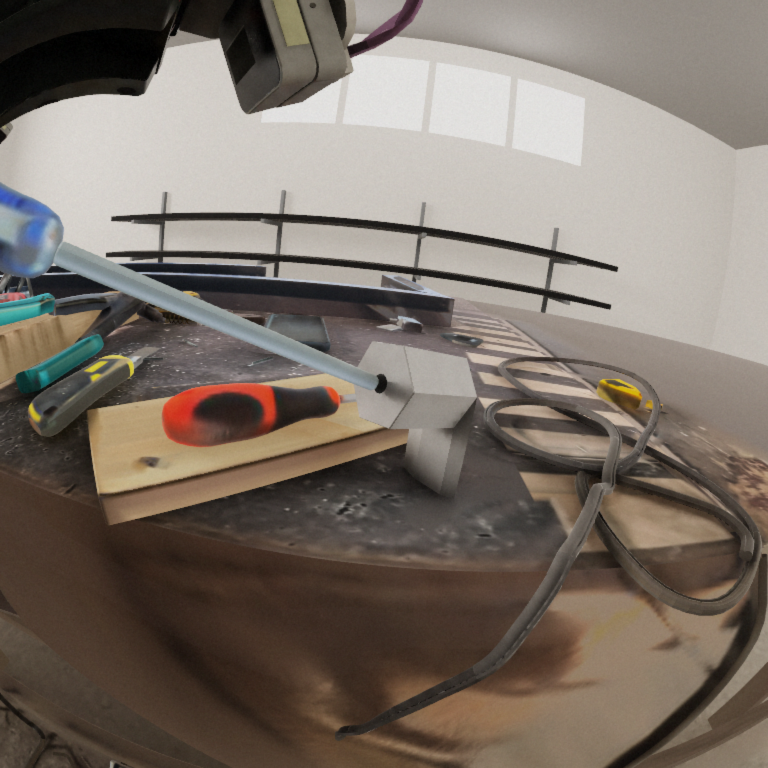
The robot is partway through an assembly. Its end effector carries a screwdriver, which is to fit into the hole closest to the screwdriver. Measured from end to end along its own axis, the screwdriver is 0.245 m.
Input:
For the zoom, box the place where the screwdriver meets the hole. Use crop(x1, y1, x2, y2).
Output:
crop(300, 320, 400, 420)
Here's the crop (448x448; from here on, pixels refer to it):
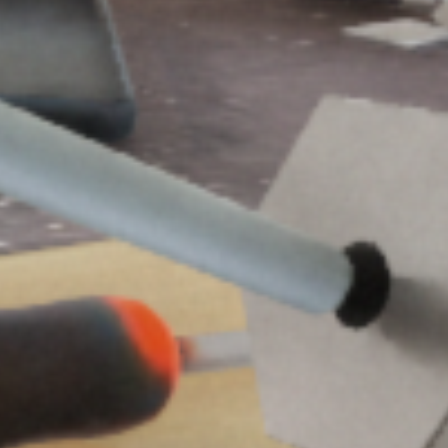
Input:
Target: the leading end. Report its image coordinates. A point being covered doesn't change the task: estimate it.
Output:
(333,285)
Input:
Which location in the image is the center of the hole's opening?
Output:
(358,284)
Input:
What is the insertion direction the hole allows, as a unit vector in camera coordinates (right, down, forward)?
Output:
[0.73, 0.07, 0.68]
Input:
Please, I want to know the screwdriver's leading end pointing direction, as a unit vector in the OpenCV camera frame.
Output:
[0.71, 0.31, 0.64]
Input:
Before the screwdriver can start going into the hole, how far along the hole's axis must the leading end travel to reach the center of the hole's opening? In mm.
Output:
3 mm
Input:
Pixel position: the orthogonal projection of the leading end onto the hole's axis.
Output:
(332,282)
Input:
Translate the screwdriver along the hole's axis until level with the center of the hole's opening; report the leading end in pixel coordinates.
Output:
(359,287)
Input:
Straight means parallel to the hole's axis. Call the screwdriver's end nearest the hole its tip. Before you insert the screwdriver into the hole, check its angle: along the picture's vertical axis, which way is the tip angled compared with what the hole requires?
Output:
Down
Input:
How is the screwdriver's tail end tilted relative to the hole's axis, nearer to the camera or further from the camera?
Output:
Further
